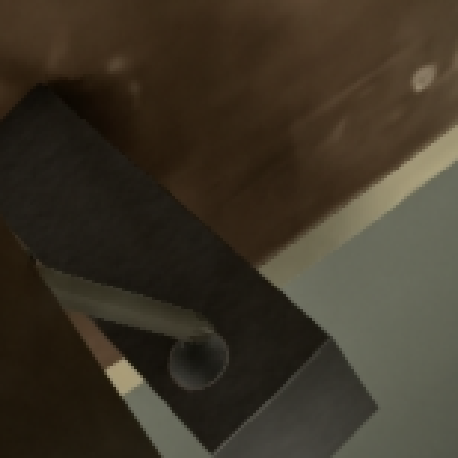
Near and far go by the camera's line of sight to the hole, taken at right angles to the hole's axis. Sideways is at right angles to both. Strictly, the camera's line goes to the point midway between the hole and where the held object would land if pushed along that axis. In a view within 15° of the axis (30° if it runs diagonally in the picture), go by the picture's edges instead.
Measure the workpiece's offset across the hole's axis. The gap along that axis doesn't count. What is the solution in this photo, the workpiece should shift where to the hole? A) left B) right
A
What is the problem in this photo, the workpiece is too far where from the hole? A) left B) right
B
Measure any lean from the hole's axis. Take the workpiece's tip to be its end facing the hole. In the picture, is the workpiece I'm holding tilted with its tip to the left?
No
